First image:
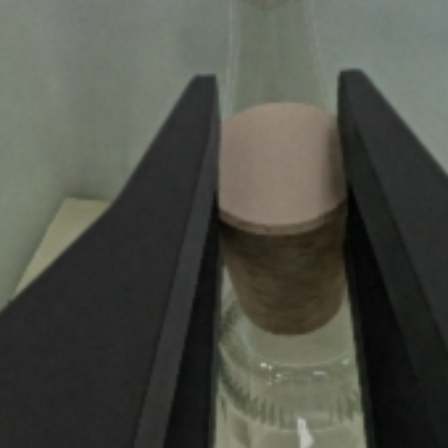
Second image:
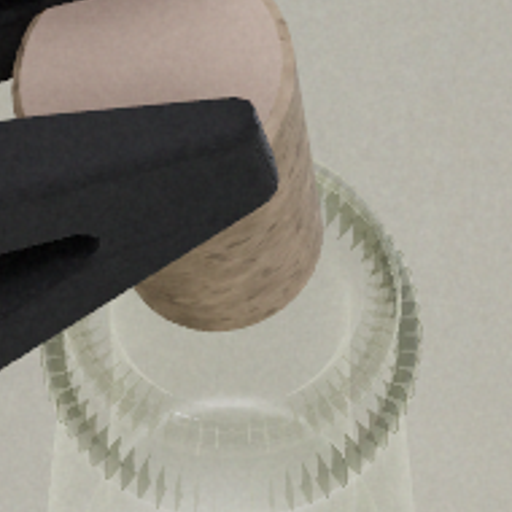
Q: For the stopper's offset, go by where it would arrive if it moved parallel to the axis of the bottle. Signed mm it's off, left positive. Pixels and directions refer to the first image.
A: 2 mm
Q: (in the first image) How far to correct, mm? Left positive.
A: -2 mm
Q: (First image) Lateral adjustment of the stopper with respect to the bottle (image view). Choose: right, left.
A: Right
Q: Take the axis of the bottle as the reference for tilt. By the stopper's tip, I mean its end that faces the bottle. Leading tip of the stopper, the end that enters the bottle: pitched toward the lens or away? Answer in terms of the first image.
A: Away
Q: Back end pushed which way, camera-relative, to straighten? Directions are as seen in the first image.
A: Away from the camera.
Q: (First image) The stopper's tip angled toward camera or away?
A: away
